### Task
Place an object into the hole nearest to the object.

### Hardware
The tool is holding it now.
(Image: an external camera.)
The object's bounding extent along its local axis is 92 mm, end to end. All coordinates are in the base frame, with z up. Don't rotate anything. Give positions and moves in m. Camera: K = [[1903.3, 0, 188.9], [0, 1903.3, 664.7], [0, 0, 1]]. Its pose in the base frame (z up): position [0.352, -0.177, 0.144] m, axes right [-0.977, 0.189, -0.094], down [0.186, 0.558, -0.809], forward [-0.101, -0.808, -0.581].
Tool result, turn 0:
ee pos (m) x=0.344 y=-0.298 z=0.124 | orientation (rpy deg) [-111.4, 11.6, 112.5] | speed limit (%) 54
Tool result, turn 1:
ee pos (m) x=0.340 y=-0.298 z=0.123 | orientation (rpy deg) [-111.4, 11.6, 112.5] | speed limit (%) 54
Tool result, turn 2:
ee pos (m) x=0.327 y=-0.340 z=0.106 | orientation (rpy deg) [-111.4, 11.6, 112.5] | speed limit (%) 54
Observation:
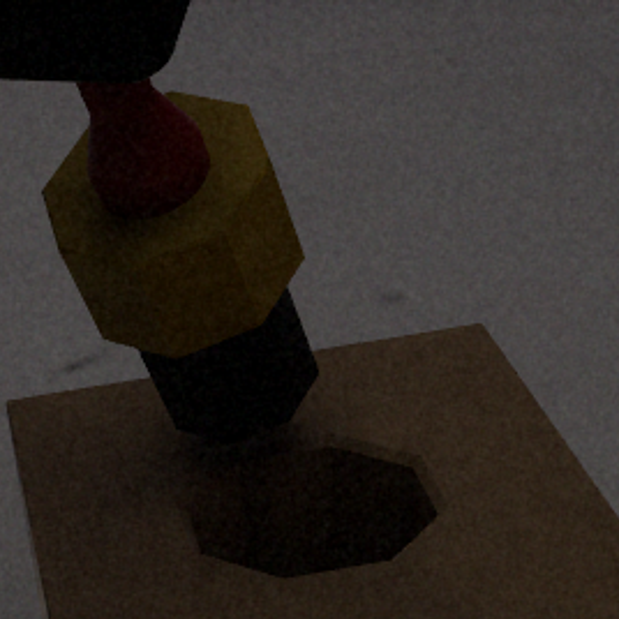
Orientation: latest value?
[-111.4, 11.6, 112.5]
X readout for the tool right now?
0.327
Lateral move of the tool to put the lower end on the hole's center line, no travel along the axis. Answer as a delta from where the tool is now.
x=-0.003 y=0.016 z=0.000
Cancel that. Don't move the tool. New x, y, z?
x=0.327 y=-0.340 z=0.106
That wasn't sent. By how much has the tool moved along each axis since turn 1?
x=-0.013 y=-0.042 z=-0.017
